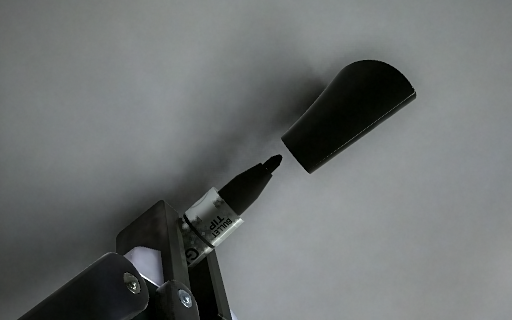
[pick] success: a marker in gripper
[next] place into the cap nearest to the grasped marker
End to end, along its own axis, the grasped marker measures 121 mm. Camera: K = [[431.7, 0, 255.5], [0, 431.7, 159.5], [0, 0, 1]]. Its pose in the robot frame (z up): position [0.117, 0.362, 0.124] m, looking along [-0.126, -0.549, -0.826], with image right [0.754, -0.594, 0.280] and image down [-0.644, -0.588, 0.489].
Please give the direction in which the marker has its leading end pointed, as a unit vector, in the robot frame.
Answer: [0.99, -0.06, -0.15]

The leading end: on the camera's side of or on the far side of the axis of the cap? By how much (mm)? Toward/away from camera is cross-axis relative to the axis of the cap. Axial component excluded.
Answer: Hard to tell from this view: probably between 2.0 mm to the camera's side and 14.0 mm to the far side. A closer look or another angle would help.

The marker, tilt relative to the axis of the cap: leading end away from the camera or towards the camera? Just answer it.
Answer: Away

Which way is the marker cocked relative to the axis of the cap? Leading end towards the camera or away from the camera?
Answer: Away

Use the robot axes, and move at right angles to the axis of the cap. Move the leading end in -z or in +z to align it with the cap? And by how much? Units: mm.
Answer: +z, 4.8 mm

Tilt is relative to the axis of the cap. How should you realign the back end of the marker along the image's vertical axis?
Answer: Tilt it up

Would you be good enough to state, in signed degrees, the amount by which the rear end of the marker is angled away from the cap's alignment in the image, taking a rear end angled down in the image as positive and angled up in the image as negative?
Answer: +4°

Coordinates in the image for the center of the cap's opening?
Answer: [295, 155]

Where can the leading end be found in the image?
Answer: [281, 155]

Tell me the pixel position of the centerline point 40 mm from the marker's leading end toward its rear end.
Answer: [192, 236]

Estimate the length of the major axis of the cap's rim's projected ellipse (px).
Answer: 42 px

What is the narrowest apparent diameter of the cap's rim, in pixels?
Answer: 4 px

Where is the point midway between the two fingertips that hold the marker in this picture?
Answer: [165, 238]

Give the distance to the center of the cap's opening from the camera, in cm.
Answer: 14.0 cm

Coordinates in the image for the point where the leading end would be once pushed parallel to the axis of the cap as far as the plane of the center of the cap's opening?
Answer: [290, 147]

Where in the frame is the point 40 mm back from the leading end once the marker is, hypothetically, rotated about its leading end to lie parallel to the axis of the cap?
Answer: [192, 227]
